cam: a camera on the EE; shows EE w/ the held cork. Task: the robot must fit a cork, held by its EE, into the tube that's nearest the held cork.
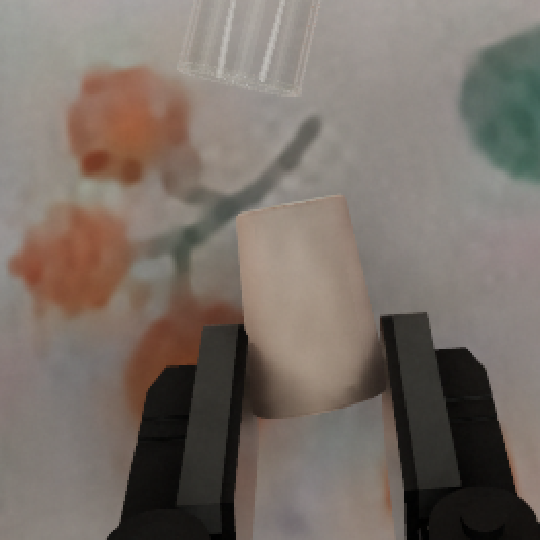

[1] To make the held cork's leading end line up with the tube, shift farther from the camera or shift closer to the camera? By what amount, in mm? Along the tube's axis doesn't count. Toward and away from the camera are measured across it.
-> Hard to tell from this view: probably between 6 mm closer and 15 mm farther. I'd look again from closer, or from another side.
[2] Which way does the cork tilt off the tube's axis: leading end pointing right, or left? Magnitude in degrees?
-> 22° left
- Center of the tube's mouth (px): (238, 83)
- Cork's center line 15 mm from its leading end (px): (307, 311)
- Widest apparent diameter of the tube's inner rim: 110 px
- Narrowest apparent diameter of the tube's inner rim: 6 px
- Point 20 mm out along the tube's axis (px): (207, 214)
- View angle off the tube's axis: 87°
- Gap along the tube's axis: 16 mm
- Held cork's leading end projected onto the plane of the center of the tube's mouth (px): (314, 96)
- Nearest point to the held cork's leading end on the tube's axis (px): (214, 185)
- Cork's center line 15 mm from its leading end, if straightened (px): (267, 311)
